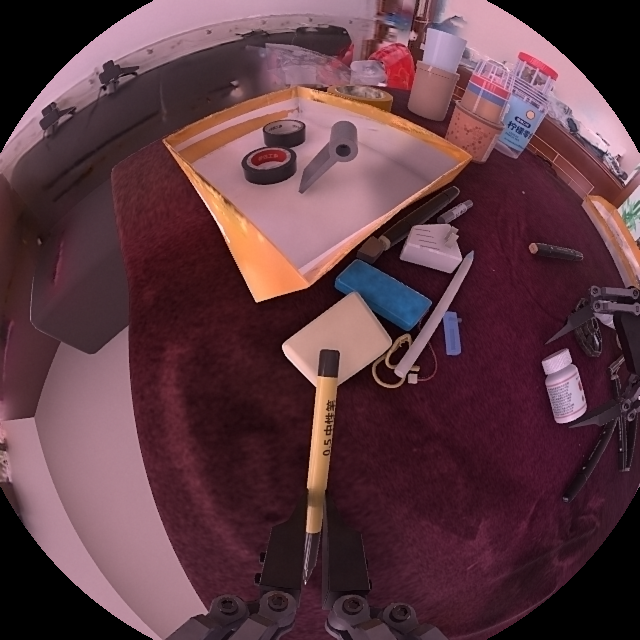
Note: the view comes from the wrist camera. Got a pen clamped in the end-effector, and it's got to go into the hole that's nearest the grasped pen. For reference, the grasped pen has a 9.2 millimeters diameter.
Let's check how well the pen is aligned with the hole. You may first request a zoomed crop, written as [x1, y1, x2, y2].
[140, 110, 530, 500]
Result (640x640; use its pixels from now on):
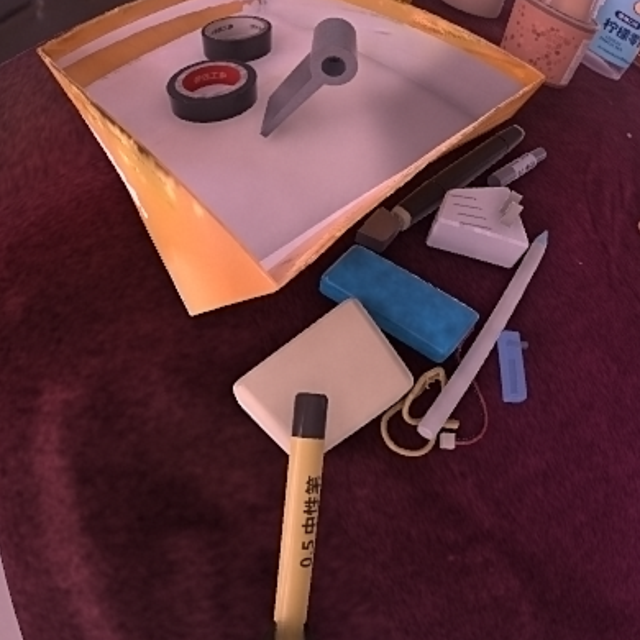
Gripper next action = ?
Tilt the pen's tail end 12.7 deg towards the camera, pivoting on its leading end. Then push it straight in.
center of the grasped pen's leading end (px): (312, 393)
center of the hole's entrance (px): (333, 66)
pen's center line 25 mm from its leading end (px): (303, 484)
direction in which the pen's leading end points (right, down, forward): [0.09, -0.98, 0.17]
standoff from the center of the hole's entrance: 0.1703 m
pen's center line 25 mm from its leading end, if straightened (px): (304, 485)
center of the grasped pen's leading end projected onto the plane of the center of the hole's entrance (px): (333, 66)
